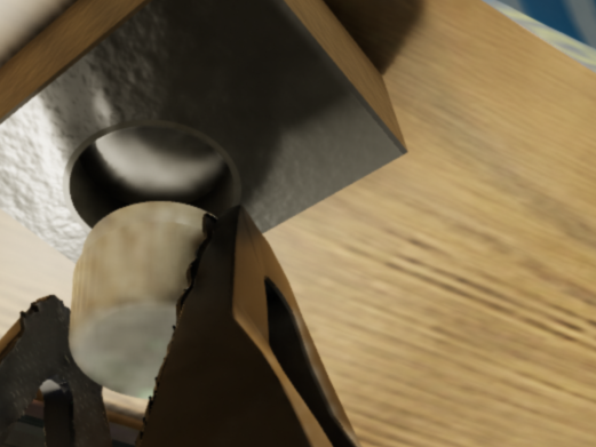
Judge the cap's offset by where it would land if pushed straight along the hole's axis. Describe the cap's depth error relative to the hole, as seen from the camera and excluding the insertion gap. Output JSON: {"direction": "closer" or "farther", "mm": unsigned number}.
{"direction": "farther", "mm": 4.9}
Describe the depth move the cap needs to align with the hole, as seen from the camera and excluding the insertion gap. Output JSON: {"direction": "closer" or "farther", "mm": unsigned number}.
{"direction": "closer", "mm": 4.9}
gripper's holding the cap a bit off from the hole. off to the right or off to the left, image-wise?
to the right
